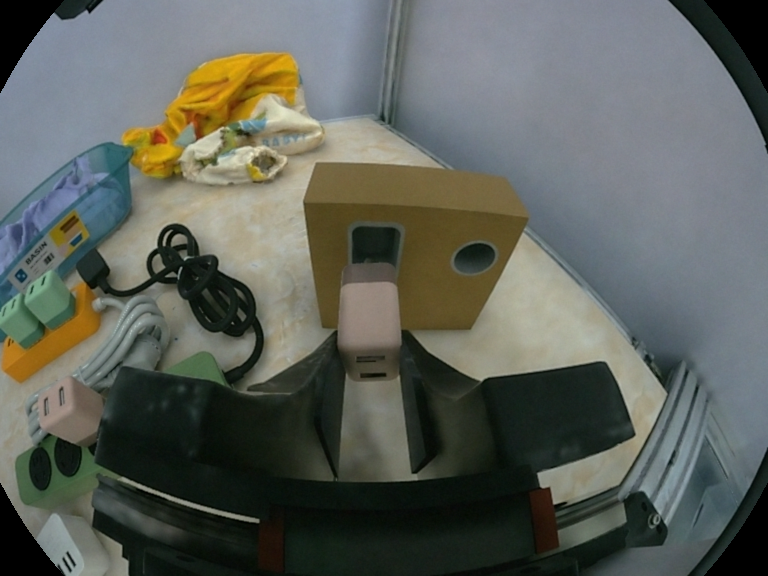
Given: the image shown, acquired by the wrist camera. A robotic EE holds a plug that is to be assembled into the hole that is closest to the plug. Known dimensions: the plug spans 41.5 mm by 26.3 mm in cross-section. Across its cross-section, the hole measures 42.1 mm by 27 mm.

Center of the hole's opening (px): (374, 254)
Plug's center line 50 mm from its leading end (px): (371, 344)
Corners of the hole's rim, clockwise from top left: (351, 225), (401, 227), (394, 278), (351, 277)
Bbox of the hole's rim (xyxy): [351, 225, 401, 278]
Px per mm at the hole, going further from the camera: 1.2
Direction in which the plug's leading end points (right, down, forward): [-0.04, -0.78, 0.63]
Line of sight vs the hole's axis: 44.2°
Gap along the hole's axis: 8 mm
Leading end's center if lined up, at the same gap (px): (374, 264)
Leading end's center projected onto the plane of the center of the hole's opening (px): (370, 256)
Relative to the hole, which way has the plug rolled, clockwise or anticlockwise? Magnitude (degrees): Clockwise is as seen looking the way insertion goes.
Anticlockwise, 5.5°
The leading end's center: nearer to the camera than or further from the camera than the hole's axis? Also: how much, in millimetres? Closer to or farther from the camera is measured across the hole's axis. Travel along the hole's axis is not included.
Further, 1 mm
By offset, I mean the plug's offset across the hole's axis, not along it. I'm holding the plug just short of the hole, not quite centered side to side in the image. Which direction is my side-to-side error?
Leftward.
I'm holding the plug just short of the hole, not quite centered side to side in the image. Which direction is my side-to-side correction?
Rightward.
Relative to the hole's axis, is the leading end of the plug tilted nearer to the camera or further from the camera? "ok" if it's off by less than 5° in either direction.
ok
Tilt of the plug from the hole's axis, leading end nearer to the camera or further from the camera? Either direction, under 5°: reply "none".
none
